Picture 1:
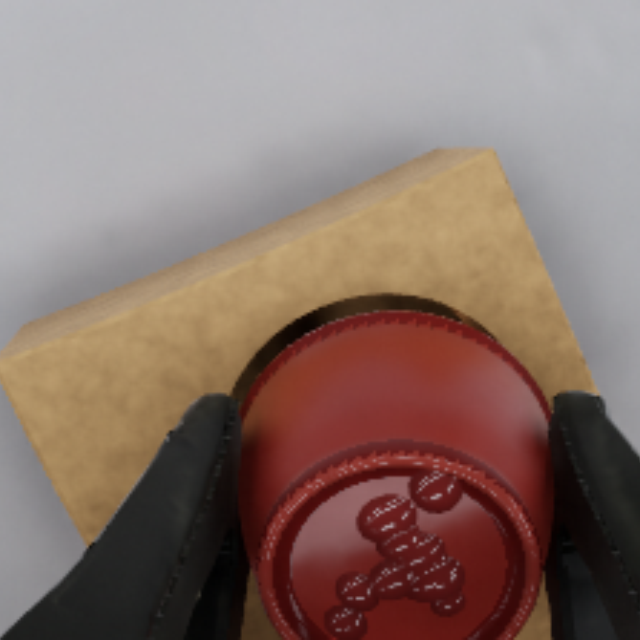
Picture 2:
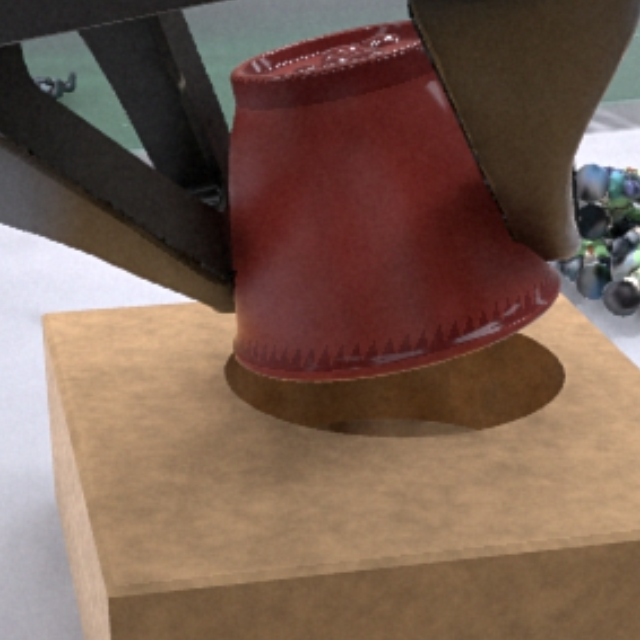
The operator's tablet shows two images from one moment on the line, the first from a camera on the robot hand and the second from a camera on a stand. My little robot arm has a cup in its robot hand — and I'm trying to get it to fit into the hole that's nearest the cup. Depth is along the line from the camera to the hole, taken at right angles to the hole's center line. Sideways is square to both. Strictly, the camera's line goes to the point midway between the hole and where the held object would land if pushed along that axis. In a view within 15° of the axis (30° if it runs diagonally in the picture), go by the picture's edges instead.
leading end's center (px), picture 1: (395, 464)
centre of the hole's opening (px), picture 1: (381, 446)
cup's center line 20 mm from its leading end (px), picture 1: (397, 528)
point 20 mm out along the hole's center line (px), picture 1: (423, 503)
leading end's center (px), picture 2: (397, 318)
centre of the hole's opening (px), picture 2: (394, 368)
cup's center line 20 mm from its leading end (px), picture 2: (361, 152)
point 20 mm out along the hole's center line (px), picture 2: (397, 204)
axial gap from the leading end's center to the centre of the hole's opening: 6.4 mm
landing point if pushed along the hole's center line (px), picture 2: (396, 369)
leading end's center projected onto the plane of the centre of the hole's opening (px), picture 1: (382, 448)
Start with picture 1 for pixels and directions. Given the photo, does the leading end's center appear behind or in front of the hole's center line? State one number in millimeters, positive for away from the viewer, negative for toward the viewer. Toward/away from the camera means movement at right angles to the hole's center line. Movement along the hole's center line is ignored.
0.3
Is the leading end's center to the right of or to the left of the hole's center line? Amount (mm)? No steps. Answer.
0.1 mm right
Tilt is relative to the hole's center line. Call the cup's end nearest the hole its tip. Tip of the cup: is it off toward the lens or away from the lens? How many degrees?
Away from the lens, 7.4°
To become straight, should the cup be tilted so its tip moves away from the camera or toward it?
It should be tilted so its tip moves toward the camera.
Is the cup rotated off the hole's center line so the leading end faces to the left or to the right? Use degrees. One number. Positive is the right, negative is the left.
10.6
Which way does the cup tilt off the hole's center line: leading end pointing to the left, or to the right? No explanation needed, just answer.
right
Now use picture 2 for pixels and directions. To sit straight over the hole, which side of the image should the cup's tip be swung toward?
Left
